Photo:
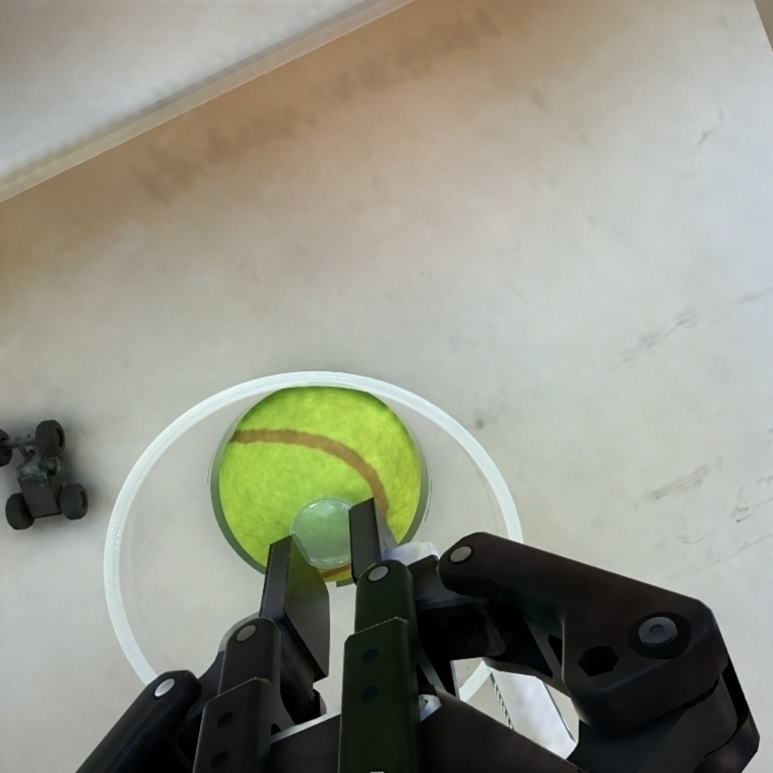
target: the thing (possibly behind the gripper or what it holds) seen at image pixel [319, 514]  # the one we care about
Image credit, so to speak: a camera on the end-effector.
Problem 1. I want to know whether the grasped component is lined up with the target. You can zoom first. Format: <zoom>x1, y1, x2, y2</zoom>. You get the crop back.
<zoom>270, 460, 420, 610</zoom>
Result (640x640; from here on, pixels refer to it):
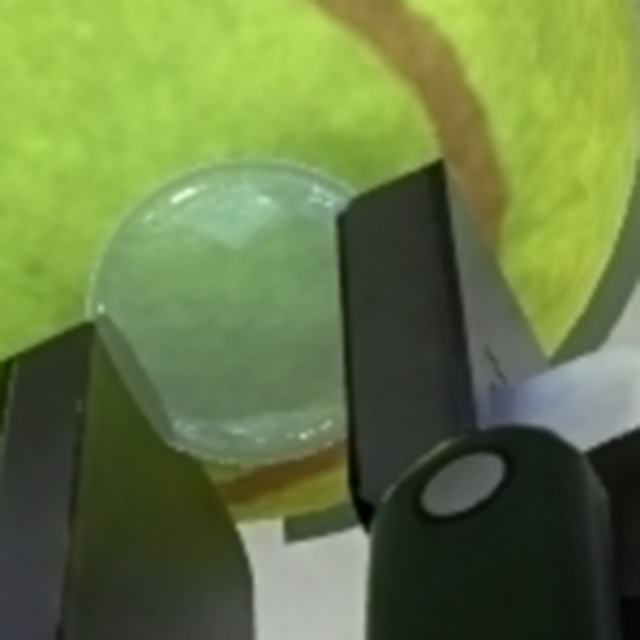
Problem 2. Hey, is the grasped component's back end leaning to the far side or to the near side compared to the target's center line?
Far side
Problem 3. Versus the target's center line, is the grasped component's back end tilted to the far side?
Yes
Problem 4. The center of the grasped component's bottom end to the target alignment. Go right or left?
Left
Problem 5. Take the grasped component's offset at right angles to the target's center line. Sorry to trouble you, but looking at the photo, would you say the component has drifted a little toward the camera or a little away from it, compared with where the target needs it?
away
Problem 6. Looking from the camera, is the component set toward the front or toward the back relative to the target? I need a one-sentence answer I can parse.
It is set toward the back.
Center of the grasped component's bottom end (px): (252, 290)
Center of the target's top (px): (213, 234)
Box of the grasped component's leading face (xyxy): [97, 148, 406, 428]
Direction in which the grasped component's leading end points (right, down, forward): [-0.07, -0.28, 0.96]
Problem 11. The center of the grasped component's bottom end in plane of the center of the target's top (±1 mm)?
No
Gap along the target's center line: 6 mm
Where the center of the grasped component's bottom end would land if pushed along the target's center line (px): (252, 258)
